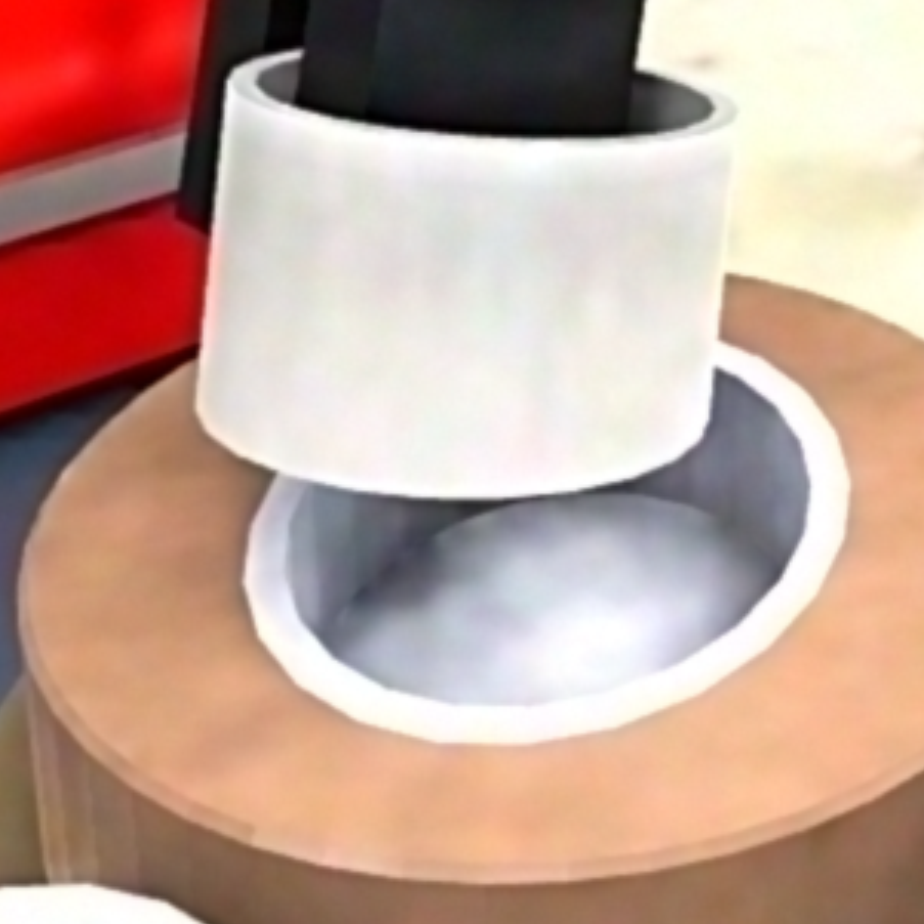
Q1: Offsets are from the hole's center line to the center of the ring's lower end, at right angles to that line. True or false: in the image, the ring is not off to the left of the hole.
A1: False
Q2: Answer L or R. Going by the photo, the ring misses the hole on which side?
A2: L
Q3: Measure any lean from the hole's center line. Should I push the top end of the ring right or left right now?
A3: Left
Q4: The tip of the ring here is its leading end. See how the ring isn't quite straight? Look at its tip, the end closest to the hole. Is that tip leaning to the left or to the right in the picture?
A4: Left
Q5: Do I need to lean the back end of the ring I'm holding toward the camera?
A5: Yes.
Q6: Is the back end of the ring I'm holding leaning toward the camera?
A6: No.
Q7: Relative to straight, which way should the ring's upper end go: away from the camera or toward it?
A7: Its upper end should go toward the camera.
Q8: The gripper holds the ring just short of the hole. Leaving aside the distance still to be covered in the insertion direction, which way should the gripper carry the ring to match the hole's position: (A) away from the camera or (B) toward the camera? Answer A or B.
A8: B
